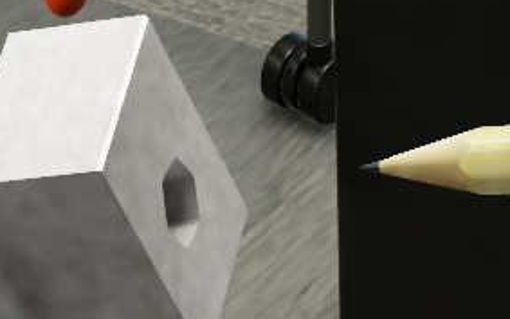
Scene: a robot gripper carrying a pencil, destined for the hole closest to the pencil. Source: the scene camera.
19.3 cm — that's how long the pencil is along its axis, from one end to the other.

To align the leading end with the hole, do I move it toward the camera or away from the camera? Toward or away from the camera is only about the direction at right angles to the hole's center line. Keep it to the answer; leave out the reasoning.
Toward
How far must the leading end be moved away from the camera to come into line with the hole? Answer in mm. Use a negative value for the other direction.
-1
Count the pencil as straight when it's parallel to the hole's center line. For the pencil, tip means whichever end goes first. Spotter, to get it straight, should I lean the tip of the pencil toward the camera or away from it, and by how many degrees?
Toward the camera, 3°
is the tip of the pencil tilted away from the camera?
yes
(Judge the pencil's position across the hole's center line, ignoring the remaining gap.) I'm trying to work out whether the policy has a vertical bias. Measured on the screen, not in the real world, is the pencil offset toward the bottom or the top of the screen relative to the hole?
Top
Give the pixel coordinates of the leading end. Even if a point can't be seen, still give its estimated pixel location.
(359, 168)
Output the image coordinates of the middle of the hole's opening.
(181, 202)
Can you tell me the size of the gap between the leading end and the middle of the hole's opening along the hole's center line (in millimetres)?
24
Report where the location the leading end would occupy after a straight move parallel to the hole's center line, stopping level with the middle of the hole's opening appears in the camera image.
(182, 187)
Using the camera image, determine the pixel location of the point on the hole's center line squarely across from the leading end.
(358, 183)
